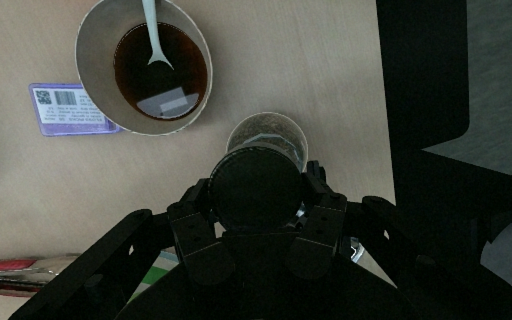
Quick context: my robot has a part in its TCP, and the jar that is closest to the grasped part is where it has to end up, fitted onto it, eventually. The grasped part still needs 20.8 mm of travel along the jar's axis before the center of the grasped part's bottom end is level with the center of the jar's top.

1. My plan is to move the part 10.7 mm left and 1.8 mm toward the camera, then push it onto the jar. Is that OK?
No. That move goes the wrong way. Move the part 10.7 mm right and 1.8 mm toward the camera. Then guide it straight on.
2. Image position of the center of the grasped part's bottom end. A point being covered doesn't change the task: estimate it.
(256, 184)
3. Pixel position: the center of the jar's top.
(267, 171)
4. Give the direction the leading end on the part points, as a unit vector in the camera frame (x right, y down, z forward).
[-0.03, -0.28, 0.96]
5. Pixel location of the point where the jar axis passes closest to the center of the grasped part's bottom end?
(270, 179)
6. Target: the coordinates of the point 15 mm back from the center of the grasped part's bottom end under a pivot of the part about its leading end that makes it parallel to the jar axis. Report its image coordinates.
(257, 192)
